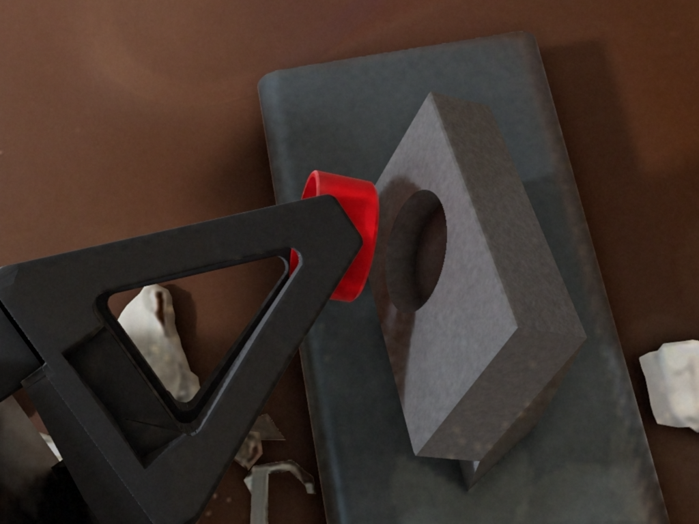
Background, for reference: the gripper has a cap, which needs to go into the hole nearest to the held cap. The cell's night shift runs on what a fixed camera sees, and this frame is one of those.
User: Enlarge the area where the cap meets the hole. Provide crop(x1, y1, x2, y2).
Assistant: crop(260, 120, 490, 350)
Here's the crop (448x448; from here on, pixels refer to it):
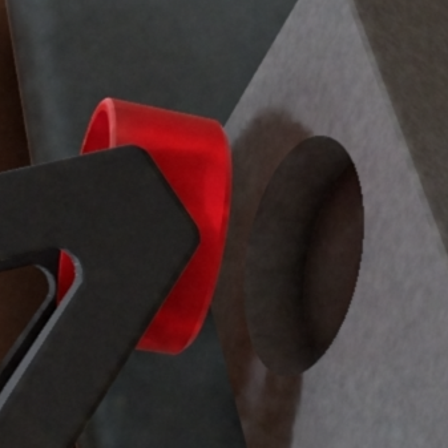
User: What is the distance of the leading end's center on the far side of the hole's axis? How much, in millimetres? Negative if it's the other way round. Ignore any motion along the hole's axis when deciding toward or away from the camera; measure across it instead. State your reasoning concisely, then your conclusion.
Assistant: Leading end at (200, 238), hole at (301, 255)
Gap along the axis ≈ 12.4 mm
Pushed straight in, it lands at (284, 253)
Its miss has a component of 16.4 px further from the camera
Scale that way ≈ 3.56 px/mm
Offset = 16.4 / 3.56 = 4.6 mm
Answer: 4.6
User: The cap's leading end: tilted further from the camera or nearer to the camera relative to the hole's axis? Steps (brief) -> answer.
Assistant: If it were straight, the cap would be seen about 65° from end-on
It's seen about 78° from end-on
Its tail end leans 78 - 65 = 13° further from the camera, so its leading end points nearer to the camera
Answer: nearer
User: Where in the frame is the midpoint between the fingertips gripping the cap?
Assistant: (155, 201)
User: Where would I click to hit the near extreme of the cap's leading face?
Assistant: (226, 243)
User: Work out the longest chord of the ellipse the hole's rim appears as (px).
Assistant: 244 px
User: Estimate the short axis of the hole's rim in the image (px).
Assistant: 114 px
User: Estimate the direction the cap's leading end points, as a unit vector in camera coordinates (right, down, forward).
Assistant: [0.97, 0.16, 0.20]
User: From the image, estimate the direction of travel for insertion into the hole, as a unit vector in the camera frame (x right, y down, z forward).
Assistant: [0.90, 0.15, 0.41]
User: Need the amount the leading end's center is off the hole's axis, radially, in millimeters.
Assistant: 4.6 mm
